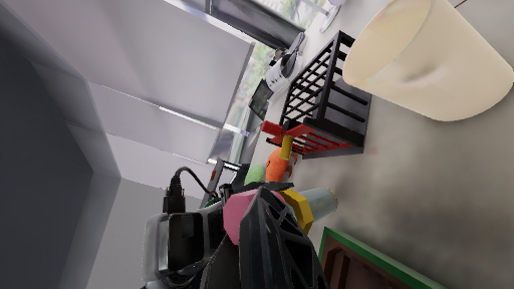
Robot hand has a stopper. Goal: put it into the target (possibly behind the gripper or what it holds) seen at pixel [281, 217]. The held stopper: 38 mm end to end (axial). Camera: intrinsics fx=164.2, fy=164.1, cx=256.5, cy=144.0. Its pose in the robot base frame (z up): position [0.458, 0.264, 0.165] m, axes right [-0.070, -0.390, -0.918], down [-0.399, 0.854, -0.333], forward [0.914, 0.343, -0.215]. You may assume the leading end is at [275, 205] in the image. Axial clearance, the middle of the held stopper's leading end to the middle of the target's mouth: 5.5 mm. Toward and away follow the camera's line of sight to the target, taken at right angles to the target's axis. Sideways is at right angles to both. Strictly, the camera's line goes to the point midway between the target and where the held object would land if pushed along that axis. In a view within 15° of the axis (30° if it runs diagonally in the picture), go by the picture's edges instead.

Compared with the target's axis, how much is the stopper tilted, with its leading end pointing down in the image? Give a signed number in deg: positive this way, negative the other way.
-4
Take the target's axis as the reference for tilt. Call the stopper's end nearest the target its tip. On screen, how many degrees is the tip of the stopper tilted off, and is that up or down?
4°, up
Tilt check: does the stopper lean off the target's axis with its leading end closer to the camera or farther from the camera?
farther
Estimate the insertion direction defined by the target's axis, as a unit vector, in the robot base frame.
[0.58, 0.07, -0.81]
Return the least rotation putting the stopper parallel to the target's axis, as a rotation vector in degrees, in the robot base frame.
[-1, 5, 0]
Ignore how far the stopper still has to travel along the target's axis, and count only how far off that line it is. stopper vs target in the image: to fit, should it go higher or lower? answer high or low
low
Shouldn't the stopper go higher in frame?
No
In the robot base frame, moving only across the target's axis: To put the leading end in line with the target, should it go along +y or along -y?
+y
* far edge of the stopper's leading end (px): [265, 208]
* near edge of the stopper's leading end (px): [286, 201]
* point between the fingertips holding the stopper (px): [249, 207]
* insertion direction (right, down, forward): [0.68, 0.10, 0.73]
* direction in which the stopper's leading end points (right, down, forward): [0.62, 0.06, 0.78]
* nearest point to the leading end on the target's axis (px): [277, 218]
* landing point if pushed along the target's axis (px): [279, 204]
